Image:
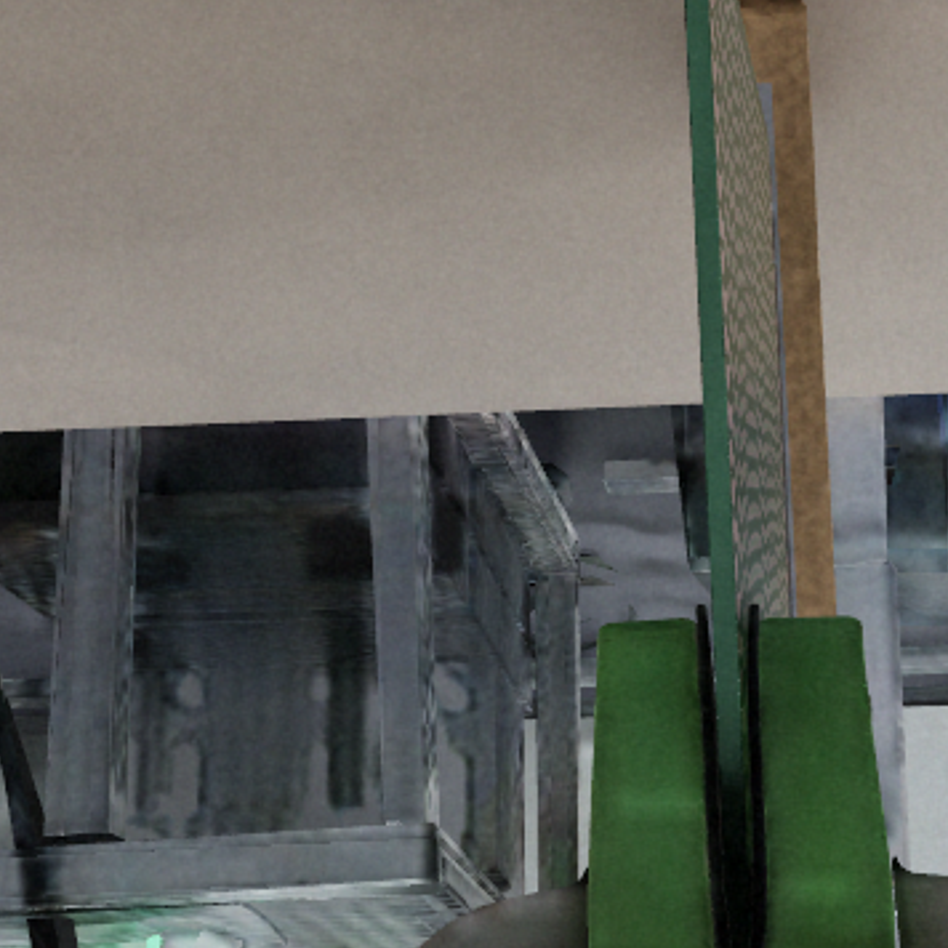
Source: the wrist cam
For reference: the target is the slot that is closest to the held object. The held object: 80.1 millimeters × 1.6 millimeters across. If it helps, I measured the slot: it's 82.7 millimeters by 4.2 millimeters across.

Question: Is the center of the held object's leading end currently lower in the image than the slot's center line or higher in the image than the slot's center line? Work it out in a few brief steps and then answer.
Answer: Leading end at [776, 471], slot at [770, 505]
Gap along the axis ≈ 5.4 mm
Pushed straight in, it lands at [777, 473]
Its miss has a component of 31.4 px up in the image
Scale that way ≈ 8.25 px/mm
Offset = 31.4 / 8.25 = 3.8 mm
=> higher
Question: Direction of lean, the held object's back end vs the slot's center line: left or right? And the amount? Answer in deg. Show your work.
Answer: Leading end at [776, 471]
50 mm back along its center line: [759, 466]
If it were straight, that would be at [769, 442]
The difference has a component of 9.7 px left
At about 10.39 px/mm, that's 9.7 / 10.39 = 0.9 mm
Its back end leans asin(0.9 / 50) = 1° that way, so its leading end points right
=> 1 degree left
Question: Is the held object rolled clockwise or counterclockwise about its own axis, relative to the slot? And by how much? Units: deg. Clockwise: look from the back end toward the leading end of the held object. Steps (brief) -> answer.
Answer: Across its leading end, its midline runs from [761, 134] to [791, 806]
Matched to the slot, that would run from [759, 134] to [792, 806]
So it's rolled about 0°
=> 0 degrees
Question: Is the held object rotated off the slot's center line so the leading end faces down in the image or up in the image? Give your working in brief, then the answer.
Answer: Leading end at [776, 471]
50 mm back along its center line: [759, 466]
If it were straight, that would be at [769, 442]
The difference has a component of 24.0 px down in the image
At about 10.37 px/mm, that's 24.0 / 10.37 = 2.3 mm
Its back end leans asin(2.3 / 50) = 3° that way, so its leading end points up in the image
=> up
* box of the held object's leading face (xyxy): [754, 133, 797, 807]
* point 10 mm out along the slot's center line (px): [769, 501]
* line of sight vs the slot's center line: 3 degrees
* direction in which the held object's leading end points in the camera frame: [0.07, -0.02, 1.00]
